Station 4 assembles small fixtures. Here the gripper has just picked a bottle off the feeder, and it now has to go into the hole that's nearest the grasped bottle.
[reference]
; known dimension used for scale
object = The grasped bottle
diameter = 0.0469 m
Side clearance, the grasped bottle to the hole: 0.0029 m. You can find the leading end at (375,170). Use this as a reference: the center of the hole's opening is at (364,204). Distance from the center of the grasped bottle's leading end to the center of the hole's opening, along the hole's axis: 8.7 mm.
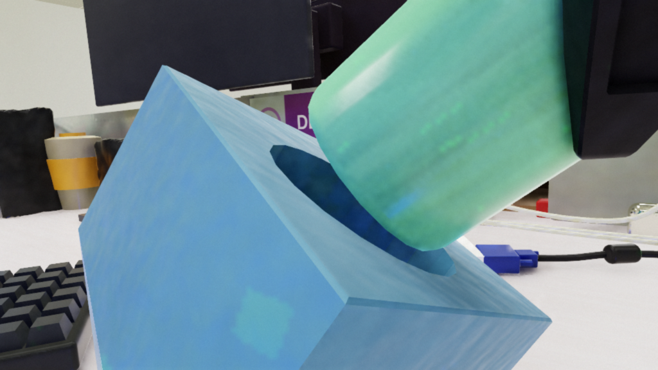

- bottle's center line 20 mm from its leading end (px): (443,116)
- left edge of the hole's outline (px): (276,144)
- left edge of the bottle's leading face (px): (313,95)
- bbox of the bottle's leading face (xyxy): [306, 96, 436, 254]
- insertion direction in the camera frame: [-0.54, 0.82, 0.21]
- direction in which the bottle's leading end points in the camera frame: [-0.71, 0.59, 0.38]
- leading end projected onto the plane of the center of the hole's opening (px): (355,199)

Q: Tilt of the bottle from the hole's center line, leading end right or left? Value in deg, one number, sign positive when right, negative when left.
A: -17

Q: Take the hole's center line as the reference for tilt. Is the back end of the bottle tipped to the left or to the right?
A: right

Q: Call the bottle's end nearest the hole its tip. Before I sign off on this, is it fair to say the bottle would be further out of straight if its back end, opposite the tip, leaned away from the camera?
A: No

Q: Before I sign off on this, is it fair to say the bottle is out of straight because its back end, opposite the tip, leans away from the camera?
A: No

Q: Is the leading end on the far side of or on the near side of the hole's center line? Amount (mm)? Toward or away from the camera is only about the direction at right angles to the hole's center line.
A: 1.2 mm to the near side
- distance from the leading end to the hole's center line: 2.6 mm
